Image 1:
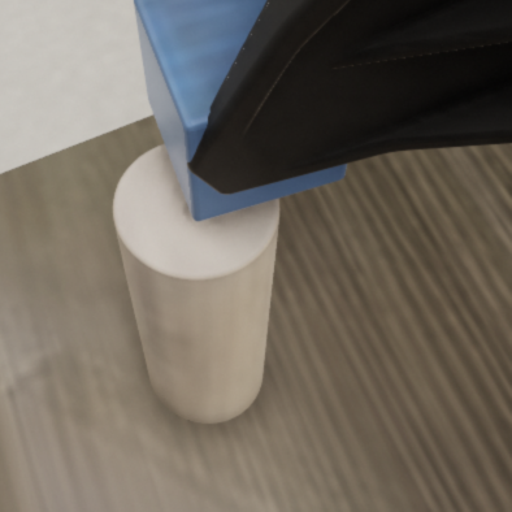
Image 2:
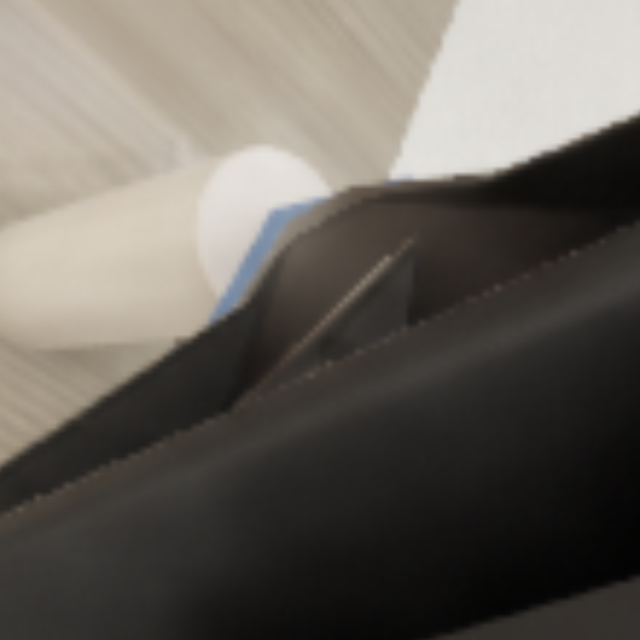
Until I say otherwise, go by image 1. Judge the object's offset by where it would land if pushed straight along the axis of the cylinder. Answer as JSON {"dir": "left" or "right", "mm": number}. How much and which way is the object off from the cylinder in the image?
{"dir": "right", "mm": 8.6}

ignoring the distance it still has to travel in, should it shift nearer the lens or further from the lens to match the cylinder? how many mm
nearer the lens, 12.6 mm

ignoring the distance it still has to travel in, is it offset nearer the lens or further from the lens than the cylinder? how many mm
further from the lens, 12.6 mm

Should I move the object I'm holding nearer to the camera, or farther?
I should move it nearer.
